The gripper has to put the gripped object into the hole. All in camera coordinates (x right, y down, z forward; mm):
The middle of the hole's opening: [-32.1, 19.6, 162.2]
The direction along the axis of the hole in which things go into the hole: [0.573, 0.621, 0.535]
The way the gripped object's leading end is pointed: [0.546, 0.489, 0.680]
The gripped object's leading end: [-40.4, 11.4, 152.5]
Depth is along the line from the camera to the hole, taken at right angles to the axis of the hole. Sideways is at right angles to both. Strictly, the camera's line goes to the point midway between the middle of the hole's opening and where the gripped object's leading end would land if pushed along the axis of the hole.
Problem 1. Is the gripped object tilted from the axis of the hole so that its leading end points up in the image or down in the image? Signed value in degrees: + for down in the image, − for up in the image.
-7

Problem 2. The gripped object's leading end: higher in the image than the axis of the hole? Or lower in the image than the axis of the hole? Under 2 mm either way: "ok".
ok

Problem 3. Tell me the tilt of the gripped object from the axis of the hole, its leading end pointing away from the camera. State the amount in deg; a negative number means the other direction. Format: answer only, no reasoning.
9
